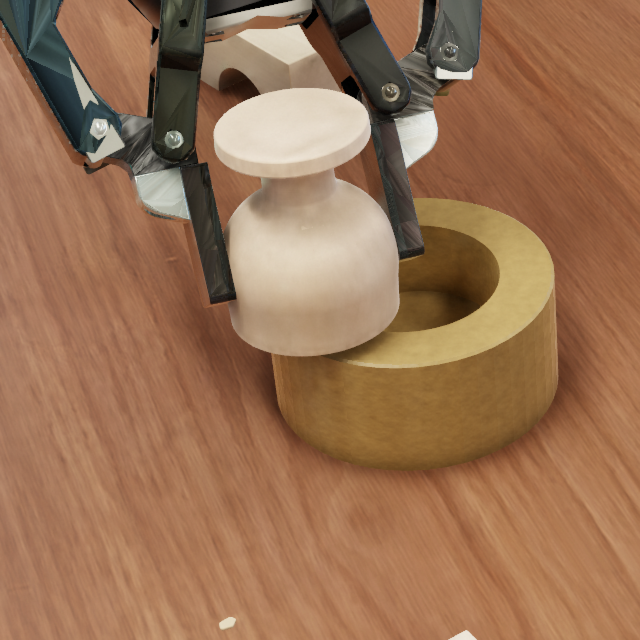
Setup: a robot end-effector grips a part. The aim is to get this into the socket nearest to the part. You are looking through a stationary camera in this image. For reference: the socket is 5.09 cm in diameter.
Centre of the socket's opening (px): (408, 277)
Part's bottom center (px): (315, 309)
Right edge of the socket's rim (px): (499, 267)
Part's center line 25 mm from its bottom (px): (304, 231)
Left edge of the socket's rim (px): (316, 286)
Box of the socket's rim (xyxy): [317, 225, 499, 332]
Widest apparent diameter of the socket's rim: 183 px
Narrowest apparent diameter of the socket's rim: 105 px
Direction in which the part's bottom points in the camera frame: [0.11, 0.83, 0.54]
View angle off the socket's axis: 55°
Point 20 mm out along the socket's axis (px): (402, 217)
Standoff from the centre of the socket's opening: 2.5 mm
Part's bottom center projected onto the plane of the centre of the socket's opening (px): (316, 316)
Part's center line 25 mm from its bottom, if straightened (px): (306, 233)
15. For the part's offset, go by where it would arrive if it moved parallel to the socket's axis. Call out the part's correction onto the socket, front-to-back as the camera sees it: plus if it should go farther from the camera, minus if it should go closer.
+14.3 mm
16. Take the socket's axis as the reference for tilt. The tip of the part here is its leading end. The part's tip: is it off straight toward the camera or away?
Toward, by 3°.
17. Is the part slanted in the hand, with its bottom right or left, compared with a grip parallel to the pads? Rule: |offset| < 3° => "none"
none
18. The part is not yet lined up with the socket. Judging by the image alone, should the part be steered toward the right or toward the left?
Toward the right
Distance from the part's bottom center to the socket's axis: 29.9 mm
